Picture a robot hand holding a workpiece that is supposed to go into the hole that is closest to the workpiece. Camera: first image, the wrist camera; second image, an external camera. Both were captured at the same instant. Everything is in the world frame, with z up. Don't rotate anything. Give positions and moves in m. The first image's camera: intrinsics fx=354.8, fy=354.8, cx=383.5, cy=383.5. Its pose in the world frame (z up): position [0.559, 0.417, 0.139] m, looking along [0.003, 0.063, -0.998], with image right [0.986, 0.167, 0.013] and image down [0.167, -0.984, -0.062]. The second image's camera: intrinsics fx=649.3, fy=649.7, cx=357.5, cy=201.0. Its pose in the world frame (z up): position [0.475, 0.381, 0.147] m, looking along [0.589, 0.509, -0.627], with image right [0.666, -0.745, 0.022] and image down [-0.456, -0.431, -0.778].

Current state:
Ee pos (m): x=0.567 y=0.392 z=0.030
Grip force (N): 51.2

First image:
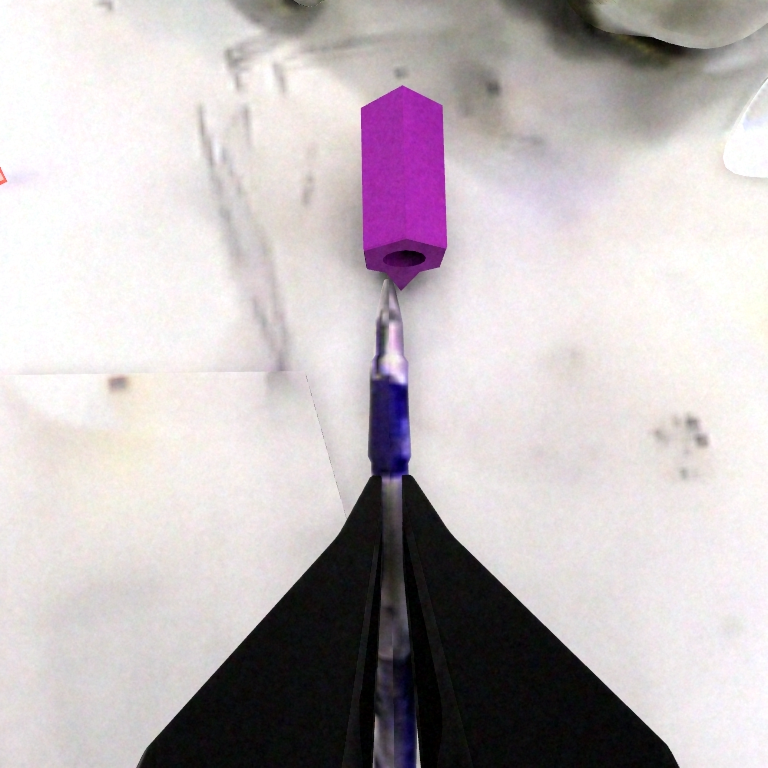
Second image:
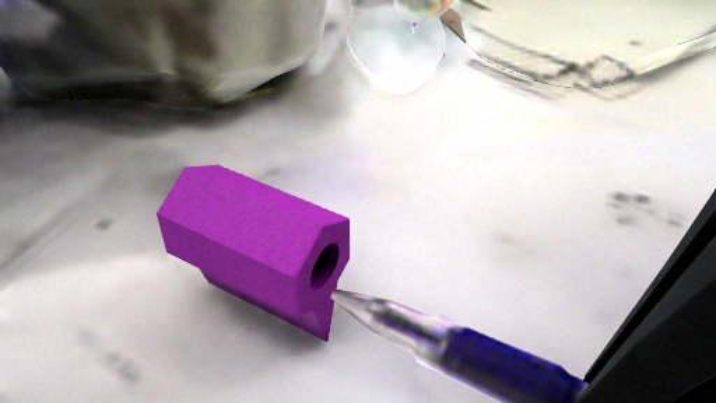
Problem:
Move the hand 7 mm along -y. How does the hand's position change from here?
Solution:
x=0.000 y=-0.007 z=0.000
